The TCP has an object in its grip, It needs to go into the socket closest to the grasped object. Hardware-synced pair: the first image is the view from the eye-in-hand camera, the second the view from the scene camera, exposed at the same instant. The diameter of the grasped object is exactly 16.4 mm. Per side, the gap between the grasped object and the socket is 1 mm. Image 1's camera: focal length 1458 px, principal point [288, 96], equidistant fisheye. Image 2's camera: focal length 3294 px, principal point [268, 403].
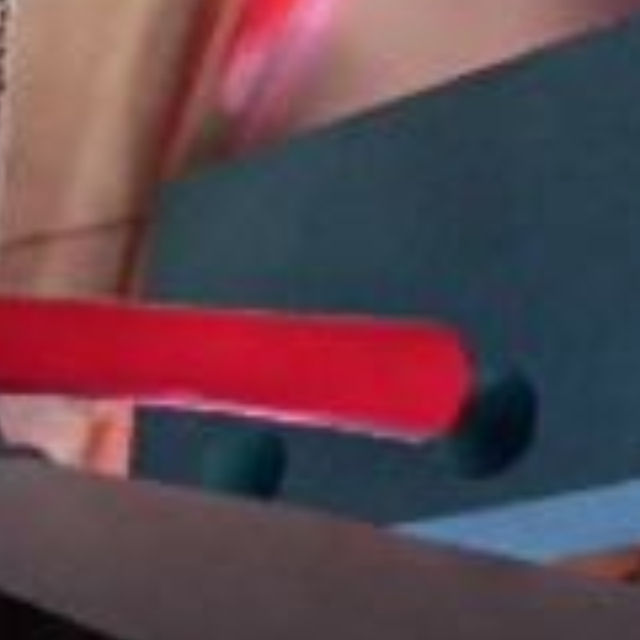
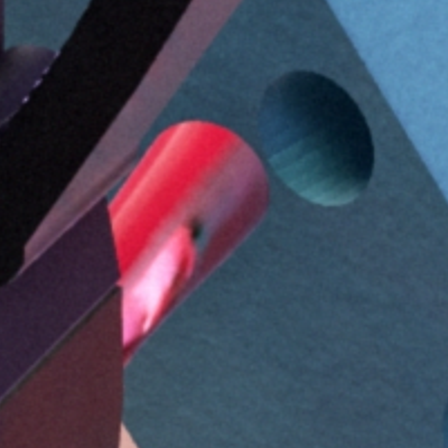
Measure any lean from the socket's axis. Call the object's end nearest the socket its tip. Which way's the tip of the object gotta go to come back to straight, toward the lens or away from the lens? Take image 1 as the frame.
Away
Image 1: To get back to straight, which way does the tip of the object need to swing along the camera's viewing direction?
Away from the camera
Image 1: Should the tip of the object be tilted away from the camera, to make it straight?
Yes
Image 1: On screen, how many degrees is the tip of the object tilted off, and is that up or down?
18°, up
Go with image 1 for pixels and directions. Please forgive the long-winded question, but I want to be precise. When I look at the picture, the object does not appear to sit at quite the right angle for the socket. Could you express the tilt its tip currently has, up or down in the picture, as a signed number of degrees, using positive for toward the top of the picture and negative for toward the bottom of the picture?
+18°
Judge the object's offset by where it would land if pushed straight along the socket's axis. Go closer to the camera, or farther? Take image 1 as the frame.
Farther.
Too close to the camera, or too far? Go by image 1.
Too close.
